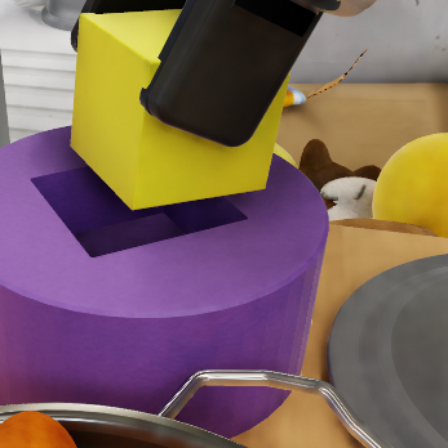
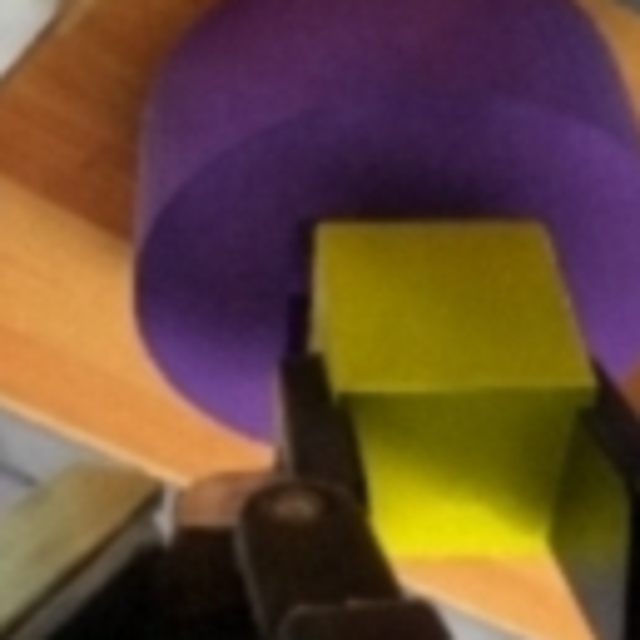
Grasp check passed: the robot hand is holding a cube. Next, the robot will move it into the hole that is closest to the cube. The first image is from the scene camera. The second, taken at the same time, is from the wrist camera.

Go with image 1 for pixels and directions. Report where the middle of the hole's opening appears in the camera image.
[133, 197]
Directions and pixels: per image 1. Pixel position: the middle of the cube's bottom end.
[163, 166]
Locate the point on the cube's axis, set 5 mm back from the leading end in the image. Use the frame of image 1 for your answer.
[166, 144]
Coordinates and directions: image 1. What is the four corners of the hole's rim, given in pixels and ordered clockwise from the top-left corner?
[29, 178], [167, 148], [249, 218], [90, 258]
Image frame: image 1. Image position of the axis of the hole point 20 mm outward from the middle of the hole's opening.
[136, 108]
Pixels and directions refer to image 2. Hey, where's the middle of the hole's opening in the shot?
[406, 304]
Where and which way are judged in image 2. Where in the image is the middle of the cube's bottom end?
[419, 305]
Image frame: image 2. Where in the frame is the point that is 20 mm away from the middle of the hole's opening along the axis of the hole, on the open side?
[424, 422]
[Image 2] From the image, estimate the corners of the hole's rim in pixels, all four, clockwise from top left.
[295, 218], [544, 220], [505, 381], [282, 380]
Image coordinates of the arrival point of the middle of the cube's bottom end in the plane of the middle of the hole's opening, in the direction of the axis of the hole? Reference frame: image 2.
[414, 272]
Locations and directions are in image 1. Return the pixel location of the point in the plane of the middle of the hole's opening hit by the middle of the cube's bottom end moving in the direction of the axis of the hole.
[162, 191]
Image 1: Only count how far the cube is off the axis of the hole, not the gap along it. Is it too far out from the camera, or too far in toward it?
Too far out from the camera, 3 mm.
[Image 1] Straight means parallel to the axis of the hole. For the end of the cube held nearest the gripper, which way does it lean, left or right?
right
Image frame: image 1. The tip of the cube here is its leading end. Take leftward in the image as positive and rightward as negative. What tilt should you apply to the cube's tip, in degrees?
-4.3°
